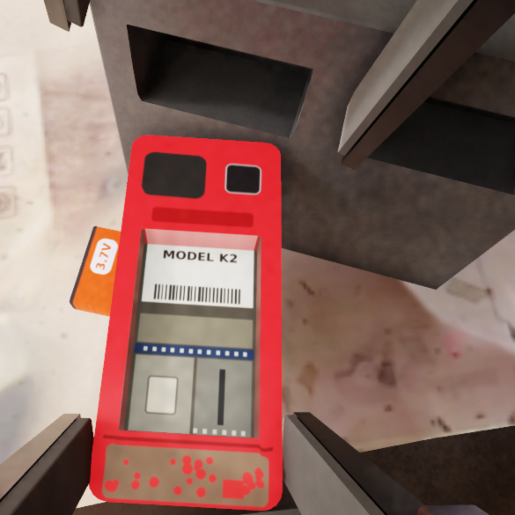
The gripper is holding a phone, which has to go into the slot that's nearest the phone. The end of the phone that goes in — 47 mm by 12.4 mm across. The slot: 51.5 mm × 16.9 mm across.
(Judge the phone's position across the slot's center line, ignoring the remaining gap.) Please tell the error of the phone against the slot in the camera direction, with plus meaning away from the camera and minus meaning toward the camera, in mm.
+15 mm
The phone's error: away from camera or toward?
Away from the camera.
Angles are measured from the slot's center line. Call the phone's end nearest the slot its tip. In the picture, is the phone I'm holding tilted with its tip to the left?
Yes
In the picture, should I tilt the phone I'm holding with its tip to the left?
No
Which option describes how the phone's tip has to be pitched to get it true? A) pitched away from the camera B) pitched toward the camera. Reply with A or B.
B
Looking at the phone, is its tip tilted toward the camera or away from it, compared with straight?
away
